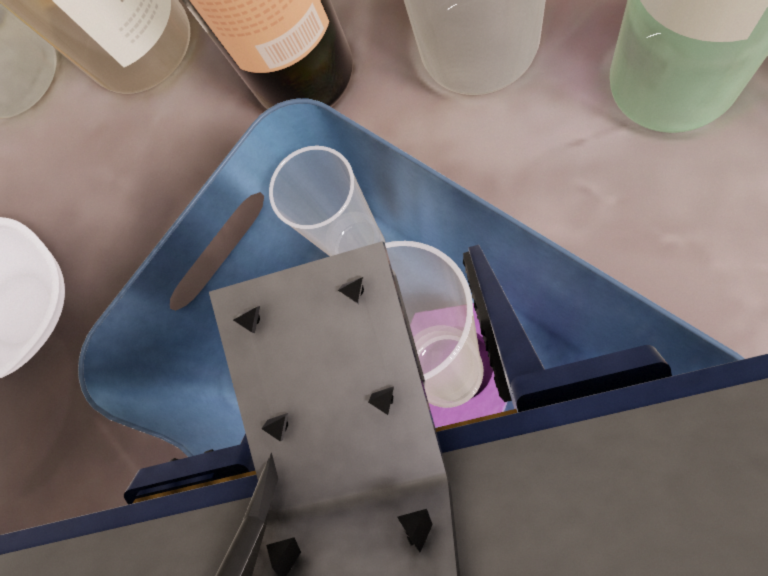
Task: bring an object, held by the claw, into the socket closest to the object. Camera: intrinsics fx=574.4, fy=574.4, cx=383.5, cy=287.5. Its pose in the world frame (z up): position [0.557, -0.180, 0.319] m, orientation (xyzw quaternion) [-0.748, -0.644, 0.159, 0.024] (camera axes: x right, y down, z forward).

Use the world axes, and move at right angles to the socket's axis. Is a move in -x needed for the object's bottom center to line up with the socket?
yes
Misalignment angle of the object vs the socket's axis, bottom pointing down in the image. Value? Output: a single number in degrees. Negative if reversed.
4
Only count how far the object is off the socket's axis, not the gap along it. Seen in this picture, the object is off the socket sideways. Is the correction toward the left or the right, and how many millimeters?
Toward the right, 4 mm
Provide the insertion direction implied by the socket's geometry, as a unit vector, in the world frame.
[0.00, 0.00, -1.00]
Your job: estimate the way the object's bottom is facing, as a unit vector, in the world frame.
[0.08, 0.03, -1.00]
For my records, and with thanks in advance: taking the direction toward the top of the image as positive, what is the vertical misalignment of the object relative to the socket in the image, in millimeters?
-4 mm
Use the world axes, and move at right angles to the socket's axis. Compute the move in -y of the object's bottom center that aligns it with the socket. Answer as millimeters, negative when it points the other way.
-4
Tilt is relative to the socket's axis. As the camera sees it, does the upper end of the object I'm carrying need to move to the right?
Yes
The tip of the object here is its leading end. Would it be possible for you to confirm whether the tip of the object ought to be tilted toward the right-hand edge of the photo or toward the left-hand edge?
It ought to be tilted toward the left-hand edge.
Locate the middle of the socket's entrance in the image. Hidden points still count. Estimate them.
(455, 363)
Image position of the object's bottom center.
(446, 371)
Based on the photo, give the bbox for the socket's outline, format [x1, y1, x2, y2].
[418, 326, 493, 401]
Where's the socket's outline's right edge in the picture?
(493, 362)
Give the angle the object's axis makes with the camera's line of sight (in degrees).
13°
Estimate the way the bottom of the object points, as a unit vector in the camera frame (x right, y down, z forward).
[0.25, 0.31, 0.92]
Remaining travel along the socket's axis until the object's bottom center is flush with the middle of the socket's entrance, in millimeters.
Hard to tell when looking along the axis: probably 0 to 11 mm. A look from the side would help.
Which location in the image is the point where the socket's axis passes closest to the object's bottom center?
(454, 362)
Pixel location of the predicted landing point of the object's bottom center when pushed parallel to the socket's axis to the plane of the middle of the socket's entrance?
(447, 371)
